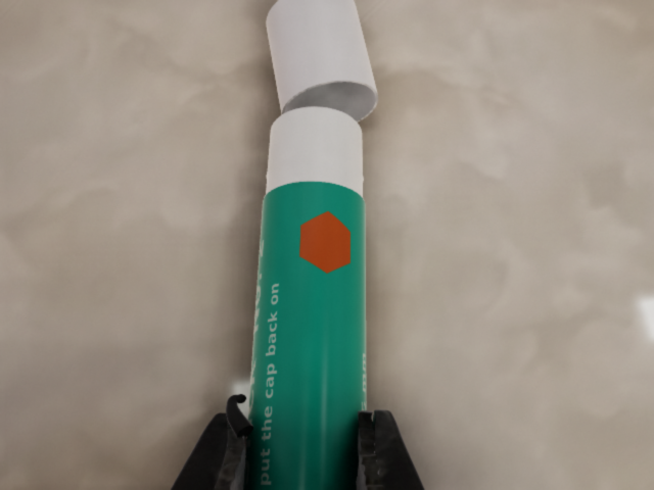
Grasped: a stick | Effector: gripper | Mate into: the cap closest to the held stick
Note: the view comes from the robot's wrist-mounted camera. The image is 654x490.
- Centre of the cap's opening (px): (330, 108)
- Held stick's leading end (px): (316, 132)
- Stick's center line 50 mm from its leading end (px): (308, 391)
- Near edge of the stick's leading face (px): (311, 105)
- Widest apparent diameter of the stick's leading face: 91 px
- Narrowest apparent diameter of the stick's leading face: 51 px
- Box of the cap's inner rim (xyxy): [285, 81, 375, 131]
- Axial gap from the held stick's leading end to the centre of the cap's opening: 4.8 mm
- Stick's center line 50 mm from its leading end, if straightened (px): (368, 390)
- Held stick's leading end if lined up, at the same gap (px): (334, 129)
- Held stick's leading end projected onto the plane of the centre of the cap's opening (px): (312, 111)
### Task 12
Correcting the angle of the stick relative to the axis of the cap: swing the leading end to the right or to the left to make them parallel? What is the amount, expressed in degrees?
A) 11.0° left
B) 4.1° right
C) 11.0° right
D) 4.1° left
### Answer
A
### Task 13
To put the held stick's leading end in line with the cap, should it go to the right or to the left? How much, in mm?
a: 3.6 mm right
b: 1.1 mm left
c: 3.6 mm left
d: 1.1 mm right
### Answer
a
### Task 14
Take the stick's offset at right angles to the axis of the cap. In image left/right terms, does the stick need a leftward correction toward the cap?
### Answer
No
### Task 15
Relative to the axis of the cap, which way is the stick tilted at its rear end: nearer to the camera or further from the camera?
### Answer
Nearer
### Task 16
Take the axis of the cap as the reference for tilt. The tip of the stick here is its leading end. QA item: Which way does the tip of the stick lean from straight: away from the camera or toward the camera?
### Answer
The tip leans 6.7° away from the camera.
